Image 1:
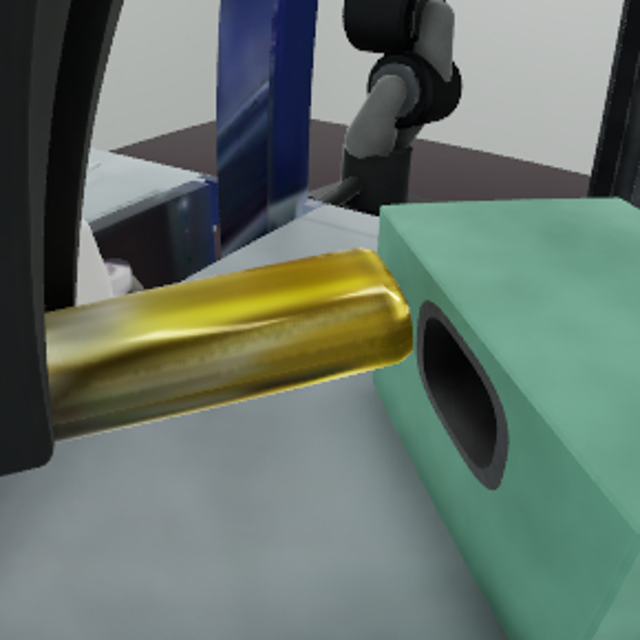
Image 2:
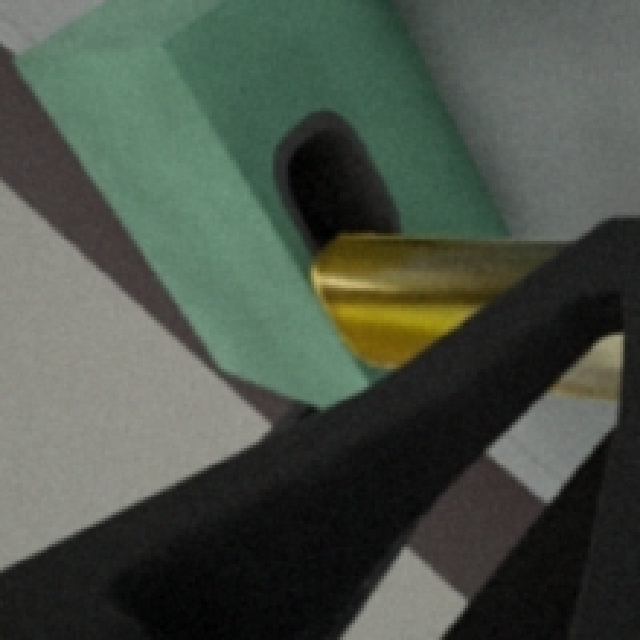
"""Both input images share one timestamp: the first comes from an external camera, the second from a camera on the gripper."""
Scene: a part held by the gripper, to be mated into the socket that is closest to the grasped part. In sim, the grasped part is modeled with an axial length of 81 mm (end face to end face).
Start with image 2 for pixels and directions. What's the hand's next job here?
Tilt the part's tail end 5 degrees down in the image and 4 degrees toward the camera, pivoting on its leading end. Shift the part 13.8 mm up in the image. Then push it straight in.
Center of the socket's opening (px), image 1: x=454, y=389
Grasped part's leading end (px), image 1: x=392, y=298
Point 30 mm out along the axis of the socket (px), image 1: x=237, y=425
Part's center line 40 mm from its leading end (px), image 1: x=105, y=361
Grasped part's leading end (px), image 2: x=348, y=299
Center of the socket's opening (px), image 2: x=342, y=204
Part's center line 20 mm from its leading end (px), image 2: x=450, y=308
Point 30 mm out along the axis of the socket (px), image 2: x=479, y=221
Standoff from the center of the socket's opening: 6.8 mm
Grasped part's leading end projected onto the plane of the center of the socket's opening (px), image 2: x=321, y=292
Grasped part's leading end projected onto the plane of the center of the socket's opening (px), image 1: x=439, y=292
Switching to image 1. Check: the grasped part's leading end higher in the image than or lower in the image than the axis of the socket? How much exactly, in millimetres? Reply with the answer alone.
Higher, 13.8 mm
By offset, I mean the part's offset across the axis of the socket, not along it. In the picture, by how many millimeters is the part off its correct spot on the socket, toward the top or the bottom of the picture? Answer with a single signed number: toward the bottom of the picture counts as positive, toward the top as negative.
-13.8 mm
